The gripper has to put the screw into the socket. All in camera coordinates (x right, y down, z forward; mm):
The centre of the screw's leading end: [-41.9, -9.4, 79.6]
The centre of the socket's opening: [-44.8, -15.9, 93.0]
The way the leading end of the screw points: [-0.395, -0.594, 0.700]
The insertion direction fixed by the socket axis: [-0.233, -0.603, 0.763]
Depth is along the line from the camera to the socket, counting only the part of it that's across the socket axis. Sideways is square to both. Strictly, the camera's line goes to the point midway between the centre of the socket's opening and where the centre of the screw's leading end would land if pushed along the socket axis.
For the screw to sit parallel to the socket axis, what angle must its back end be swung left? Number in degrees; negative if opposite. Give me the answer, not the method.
+9

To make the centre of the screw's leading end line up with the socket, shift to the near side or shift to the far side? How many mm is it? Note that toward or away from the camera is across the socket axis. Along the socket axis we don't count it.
3 mm to the far side

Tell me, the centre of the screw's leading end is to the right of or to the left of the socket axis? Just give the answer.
left
